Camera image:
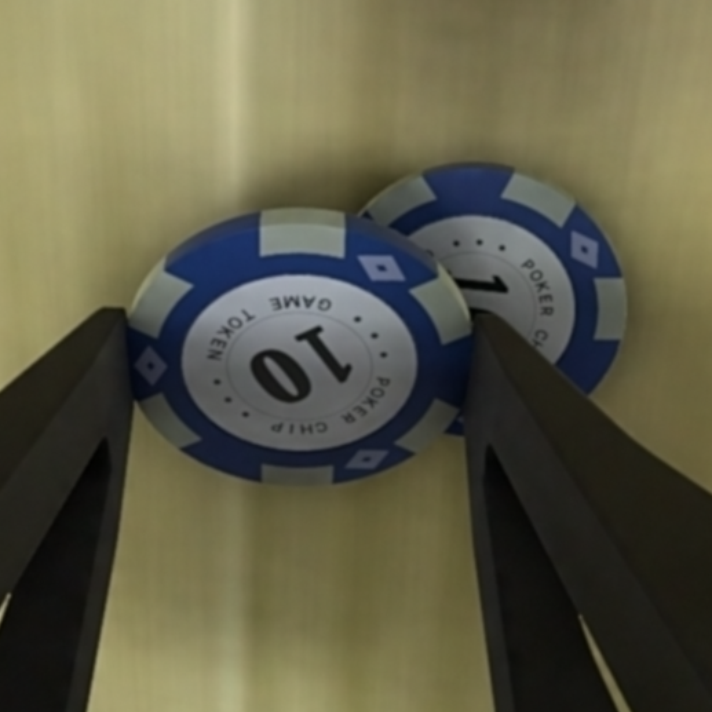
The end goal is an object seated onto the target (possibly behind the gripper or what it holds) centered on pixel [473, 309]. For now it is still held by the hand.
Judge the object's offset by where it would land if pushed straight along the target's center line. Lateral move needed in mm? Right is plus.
19.5 mm
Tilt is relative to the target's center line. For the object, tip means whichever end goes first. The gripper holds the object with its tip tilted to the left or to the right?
The tip is tilted to the left.
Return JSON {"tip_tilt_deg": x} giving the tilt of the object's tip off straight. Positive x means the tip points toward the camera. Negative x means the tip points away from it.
{"tip_tilt_deg": 12.4}
